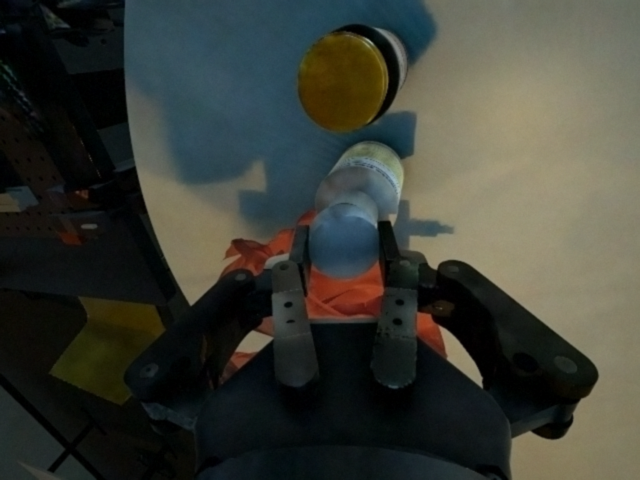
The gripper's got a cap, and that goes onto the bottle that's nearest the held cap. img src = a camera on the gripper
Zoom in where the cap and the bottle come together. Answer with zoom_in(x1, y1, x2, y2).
zoom_in(270, 150, 380, 260)
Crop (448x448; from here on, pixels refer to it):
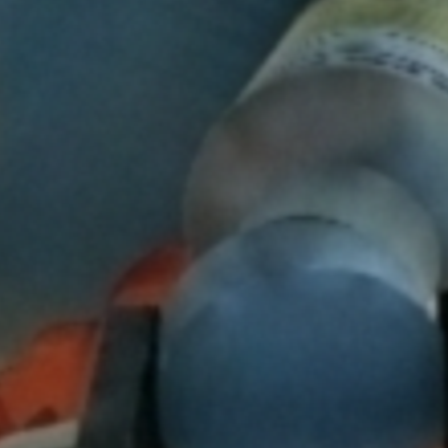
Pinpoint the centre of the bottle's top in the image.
[312, 311]
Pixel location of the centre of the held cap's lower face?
[294, 350]
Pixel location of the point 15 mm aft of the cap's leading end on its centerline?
[306, 402]
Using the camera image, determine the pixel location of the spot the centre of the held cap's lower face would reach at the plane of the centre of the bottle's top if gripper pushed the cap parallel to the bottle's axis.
[311, 312]
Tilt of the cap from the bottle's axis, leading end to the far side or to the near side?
Far side
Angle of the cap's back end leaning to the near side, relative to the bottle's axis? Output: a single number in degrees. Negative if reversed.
10
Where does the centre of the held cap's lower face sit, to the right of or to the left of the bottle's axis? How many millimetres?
Left, 0.1 mm
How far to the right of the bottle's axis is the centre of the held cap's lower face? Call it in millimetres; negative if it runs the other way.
-0.1
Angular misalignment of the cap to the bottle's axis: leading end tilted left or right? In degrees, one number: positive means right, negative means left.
-16
